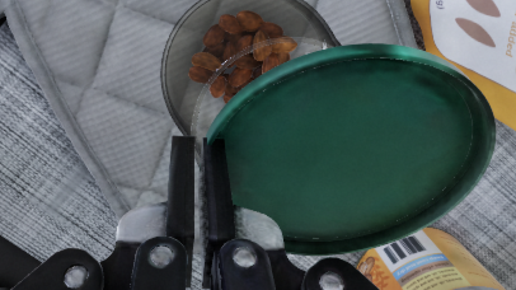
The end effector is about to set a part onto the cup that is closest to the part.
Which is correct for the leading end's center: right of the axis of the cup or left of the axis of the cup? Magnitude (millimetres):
right, 11.6 mm

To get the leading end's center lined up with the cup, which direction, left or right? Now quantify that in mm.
left, 11.6 mm

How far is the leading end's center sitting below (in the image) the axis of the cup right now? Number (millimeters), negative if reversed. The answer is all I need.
+1.5

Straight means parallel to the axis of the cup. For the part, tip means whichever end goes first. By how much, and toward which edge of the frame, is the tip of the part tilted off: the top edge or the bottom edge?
22° toward the top edge

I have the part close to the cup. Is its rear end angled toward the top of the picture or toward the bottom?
Bottom

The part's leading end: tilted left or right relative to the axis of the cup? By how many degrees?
right, 2 degrees

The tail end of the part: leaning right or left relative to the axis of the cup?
left
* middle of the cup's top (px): (285, 130)
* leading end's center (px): (337, 159)
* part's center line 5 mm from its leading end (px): (342, 171)
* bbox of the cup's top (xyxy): [191, 36, 378, 214]
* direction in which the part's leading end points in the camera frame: [-0.01, -0.60, 0.80]
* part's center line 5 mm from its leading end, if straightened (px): (343, 166)
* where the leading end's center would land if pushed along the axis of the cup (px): (317, 133)
